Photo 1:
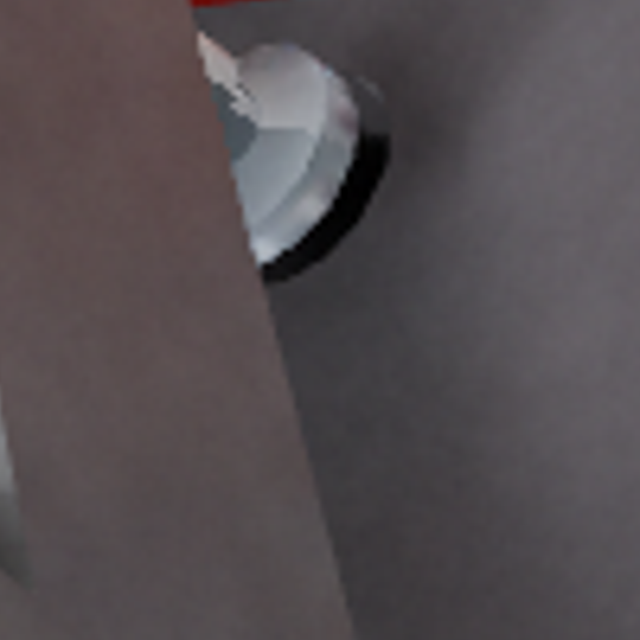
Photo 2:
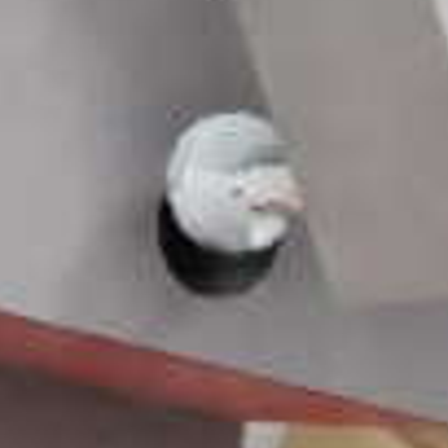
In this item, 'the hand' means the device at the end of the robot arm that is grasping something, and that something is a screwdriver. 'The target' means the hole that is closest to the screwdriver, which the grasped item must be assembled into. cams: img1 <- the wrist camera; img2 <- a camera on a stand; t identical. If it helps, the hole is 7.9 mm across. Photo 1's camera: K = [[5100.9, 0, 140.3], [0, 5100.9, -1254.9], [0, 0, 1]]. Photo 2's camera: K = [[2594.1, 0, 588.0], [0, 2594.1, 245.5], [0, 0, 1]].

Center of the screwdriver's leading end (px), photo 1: x=278, y=174
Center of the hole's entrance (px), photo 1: x=296, y=177
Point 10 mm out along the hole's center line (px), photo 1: x=104, y=14
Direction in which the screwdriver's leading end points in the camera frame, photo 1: [0.64, 0.63, 0.44]
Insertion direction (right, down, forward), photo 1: [0.62, 0.65, 0.44]
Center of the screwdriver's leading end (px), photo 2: x=220, y=184
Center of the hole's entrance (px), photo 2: x=219, y=226
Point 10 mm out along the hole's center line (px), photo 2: x=328, y=221
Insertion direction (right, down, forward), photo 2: [-0.66, 0.02, 0.75]
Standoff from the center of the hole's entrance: 0.27 cm
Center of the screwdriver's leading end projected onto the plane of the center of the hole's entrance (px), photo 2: x=192, y=186
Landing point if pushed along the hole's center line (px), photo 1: x=330, y=218

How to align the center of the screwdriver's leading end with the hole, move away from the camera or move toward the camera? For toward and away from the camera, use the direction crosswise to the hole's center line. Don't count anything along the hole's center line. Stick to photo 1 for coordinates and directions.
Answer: Away

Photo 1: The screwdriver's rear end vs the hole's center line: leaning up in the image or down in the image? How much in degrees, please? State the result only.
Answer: Down, 1°
